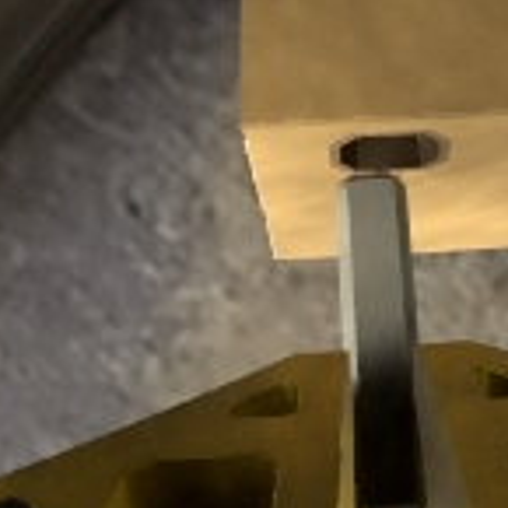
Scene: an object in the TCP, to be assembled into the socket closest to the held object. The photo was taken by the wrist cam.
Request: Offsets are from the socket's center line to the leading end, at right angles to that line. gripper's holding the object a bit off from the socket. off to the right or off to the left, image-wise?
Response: to the left
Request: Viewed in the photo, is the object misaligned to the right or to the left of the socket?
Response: Left
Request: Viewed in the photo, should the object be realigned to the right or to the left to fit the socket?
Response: Right
